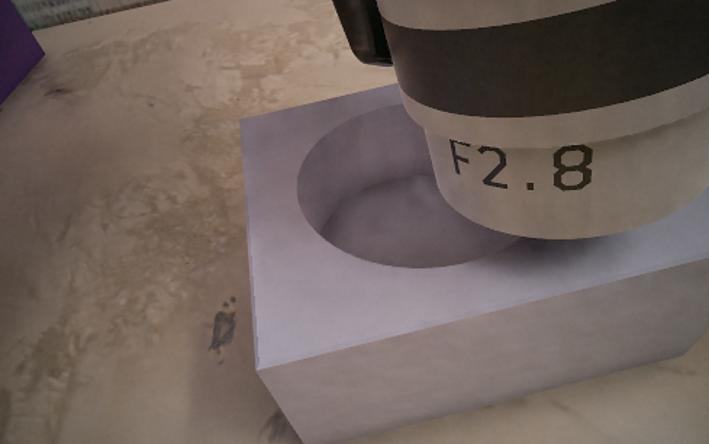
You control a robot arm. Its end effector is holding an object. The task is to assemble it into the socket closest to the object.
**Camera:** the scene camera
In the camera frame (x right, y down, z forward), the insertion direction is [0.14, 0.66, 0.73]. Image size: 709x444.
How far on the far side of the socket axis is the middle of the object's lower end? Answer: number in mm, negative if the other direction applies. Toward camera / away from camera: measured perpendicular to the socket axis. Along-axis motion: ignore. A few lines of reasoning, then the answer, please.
Bottom at (559, 153), socket at (417, 169)
Gap along the axis ≈ 10.3 mm
Pushed straight in, it lands at (547, 191)
Its miss has a component of 9.6 px towards the camera
Scale that way ≈ 2.89 px/mm
Offset = 9.6 / 2.89 = 3.3 mm
=> -3.3

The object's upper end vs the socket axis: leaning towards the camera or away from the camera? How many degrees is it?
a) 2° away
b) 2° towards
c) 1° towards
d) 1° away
a

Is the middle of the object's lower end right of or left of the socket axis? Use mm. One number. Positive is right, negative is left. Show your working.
Bottom at (559, 153), socket at (417, 169)
Gap along the axis ≈ 10.3 mm
Pushed straight in, it lands at (547, 191)
Its miss has a component of 132.3 px right
Scale that way ≈ 4.54 px/mm
Offset = 132.3 / 4.54 = 29.1 mm
=> 29.1

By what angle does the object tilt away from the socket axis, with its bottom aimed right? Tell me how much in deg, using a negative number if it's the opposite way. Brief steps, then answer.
Bottom at (559, 153)
20 mm back along its center line: (558, 57)
If it were straight, that would be at (588, 56)
The difference has a component of 28.9 px left
At about 6.58 px/mm, that's 28.9 / 6.58 = 4.4 mm
Its upper end leans asin(4.4 / 20) = 13° that way, so its bottom points right
=> 13

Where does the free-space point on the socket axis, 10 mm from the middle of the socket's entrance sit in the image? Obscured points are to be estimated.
(416, 135)

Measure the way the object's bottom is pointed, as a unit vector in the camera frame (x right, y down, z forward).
[0.33, 0.71, 0.62]

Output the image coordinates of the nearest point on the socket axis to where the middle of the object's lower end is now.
(416, 134)
